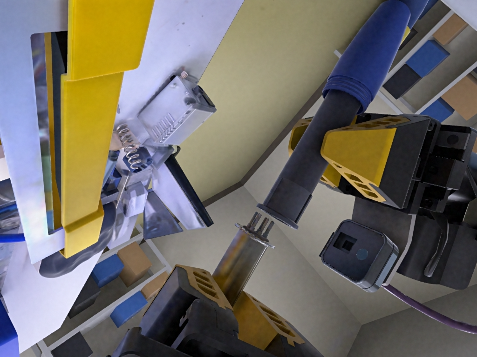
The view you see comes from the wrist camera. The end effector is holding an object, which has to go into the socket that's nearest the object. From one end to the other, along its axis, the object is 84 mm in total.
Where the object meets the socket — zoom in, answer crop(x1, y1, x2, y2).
crop(200, 170, 330, 300)
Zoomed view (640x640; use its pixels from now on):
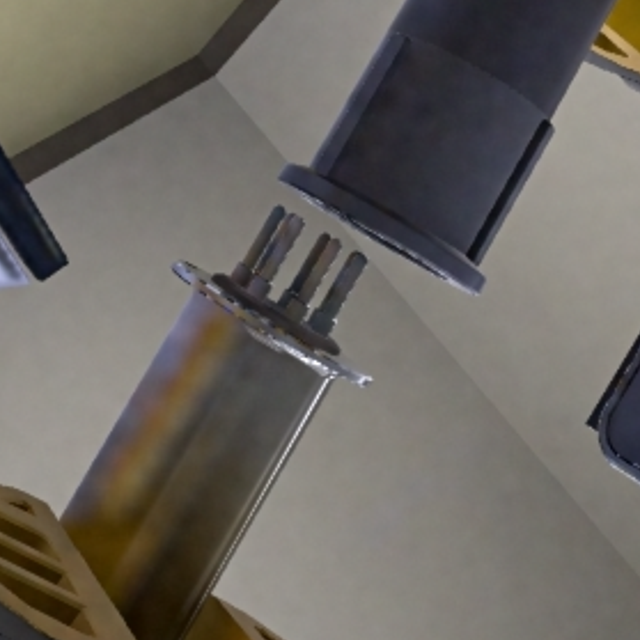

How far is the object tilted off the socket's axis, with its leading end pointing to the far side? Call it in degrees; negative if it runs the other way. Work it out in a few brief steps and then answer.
If it were straight, the object would be seen about 89° from end-on
It's seen about 90° from end-on
Its back end leans 90 - 89 = 1° to the far side, so its leading end points to the near side
Answer: -1
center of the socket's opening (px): (375, 237)
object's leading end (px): (324, 231)
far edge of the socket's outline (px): (373, 239)
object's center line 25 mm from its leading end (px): (223, 403)
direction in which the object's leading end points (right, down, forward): [0.51, -0.86, 0.07]
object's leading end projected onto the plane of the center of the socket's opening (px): (335, 211)
